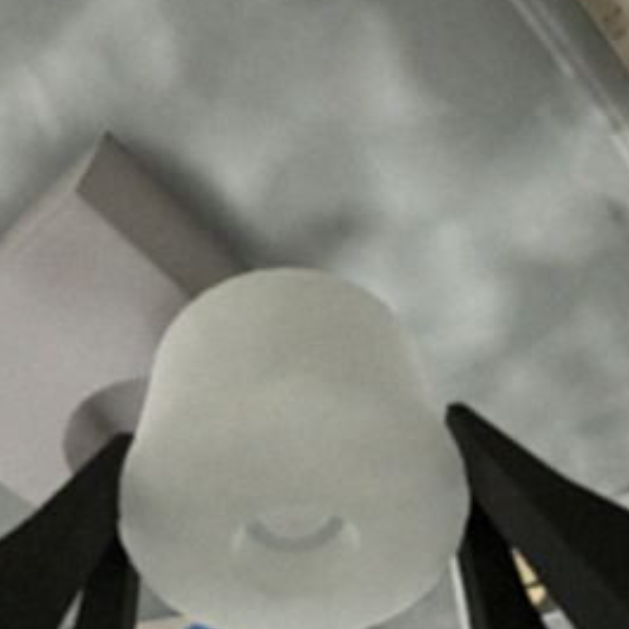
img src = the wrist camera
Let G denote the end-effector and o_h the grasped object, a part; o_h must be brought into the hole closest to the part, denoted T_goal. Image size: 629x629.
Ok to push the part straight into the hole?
Not yet. Swing the part's rear end 2 degrees right and 8 degrees away from the camera, pivoting on its leading end. Shift the part 26.8 mm left and 39.3 mm away from the camera. Then push it straight in.
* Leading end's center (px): (286,392)
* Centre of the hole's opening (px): (171,460)
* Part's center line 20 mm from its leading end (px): (290,449)
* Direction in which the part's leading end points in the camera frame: [-0.03, -0.32, 0.95]
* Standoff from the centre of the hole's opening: 15.2 mm
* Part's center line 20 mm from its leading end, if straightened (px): (292,460)
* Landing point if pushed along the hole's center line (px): (283,349)
